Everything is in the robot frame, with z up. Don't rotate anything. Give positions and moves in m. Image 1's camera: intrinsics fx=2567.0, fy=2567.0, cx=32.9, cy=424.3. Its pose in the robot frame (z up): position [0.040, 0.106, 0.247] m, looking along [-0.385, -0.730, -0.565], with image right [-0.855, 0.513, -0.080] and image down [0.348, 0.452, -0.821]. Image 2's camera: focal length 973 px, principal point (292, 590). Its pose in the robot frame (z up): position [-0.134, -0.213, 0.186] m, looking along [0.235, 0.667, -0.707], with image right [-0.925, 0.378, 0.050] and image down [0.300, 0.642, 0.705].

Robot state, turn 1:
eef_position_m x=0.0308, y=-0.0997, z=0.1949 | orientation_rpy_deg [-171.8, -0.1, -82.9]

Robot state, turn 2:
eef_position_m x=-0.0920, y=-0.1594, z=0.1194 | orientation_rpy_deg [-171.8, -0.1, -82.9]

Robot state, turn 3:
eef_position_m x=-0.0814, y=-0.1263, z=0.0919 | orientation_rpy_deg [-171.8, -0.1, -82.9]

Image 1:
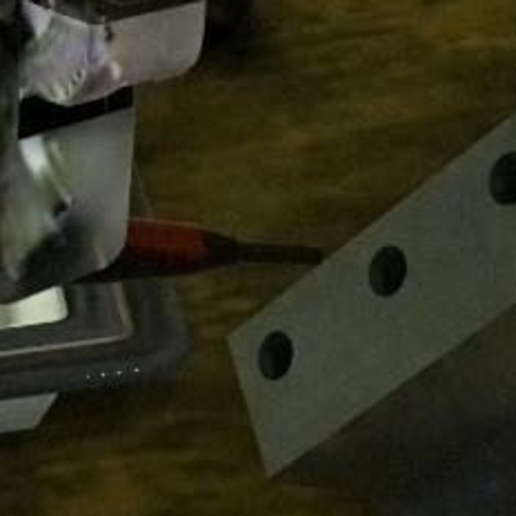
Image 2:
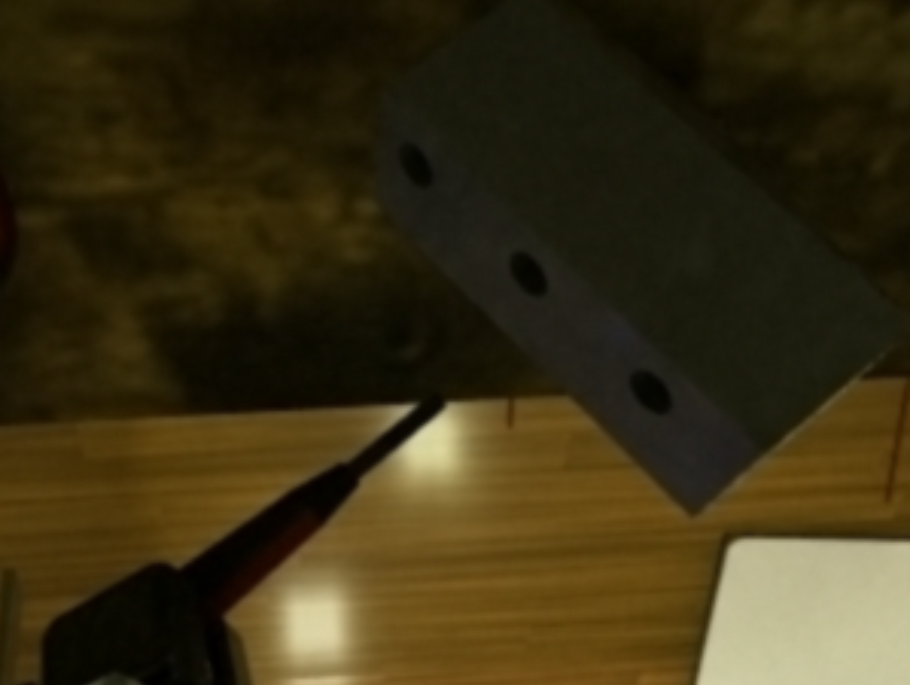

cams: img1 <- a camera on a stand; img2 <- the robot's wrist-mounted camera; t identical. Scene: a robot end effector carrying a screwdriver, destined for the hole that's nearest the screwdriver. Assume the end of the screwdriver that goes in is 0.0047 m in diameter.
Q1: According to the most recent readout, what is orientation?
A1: [-171.8, -0.1, -82.9]

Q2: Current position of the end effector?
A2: x=-0.0814, y=-0.1263, z=0.0919

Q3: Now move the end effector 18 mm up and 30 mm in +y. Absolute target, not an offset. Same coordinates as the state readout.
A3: x=-0.0814, y=-0.0963, z=0.1099

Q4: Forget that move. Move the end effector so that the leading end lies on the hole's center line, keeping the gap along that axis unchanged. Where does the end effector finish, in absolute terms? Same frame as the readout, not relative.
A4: x=-0.0805, y=-0.1329, z=0.0904

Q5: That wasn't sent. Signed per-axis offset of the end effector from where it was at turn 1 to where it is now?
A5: x=-0.1122, y=-0.0266, z=-0.1030
